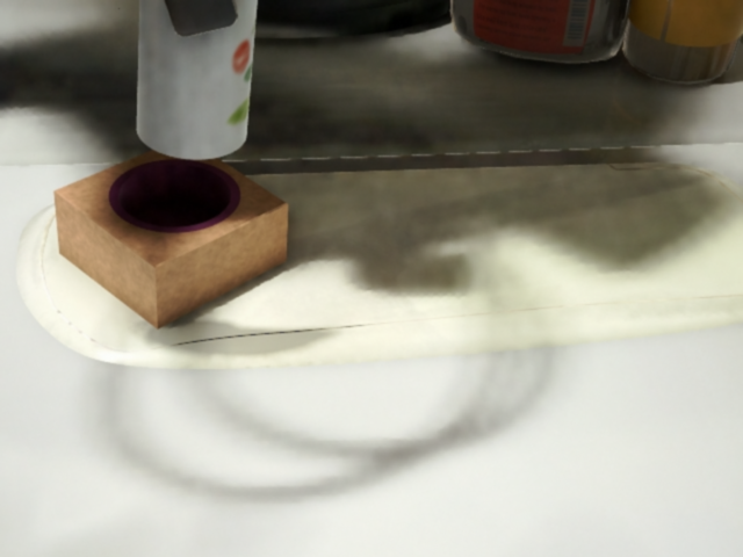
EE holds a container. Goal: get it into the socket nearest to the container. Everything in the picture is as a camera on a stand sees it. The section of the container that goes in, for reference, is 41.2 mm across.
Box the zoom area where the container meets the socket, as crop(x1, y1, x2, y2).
crop(0, 0, 360, 360)
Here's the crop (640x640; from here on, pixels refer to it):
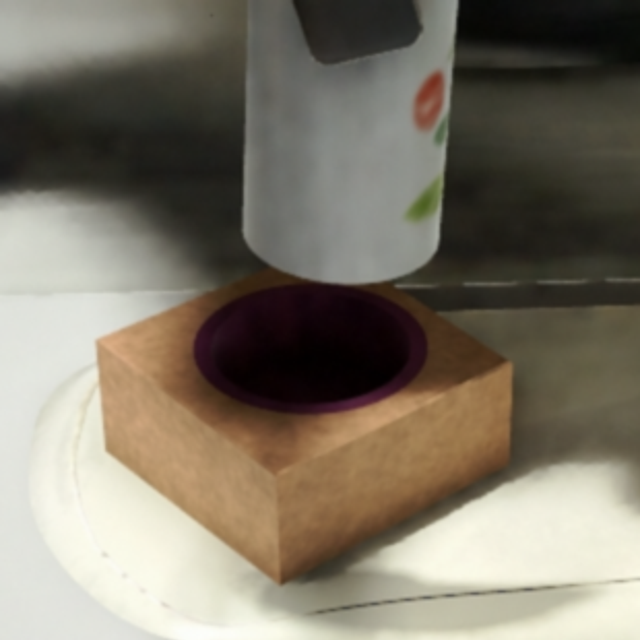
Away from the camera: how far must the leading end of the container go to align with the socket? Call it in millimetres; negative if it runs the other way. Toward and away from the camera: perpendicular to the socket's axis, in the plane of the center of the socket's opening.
2.4
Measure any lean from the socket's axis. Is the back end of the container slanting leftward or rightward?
It slants rightward.
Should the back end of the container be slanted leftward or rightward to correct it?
It should be slanted leftward.
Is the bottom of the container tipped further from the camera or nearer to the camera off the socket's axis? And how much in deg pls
nearer, 1°
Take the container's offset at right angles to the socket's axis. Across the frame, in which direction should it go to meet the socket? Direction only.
left
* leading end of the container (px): (341, 233)
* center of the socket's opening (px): (311, 346)
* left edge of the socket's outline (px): (211, 347)
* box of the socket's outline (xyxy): [211, 292, 410, 403]
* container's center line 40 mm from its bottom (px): (350, 63)
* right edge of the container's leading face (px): (438, 238)
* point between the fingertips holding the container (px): (379, 6)
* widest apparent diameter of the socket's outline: 199 px
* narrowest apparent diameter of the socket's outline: 111 px
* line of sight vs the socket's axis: 56°
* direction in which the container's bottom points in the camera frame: [-0.12, 0.80, 0.59]
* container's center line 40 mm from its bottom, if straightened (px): (338, 64)
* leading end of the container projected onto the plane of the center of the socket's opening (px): (343, 352)
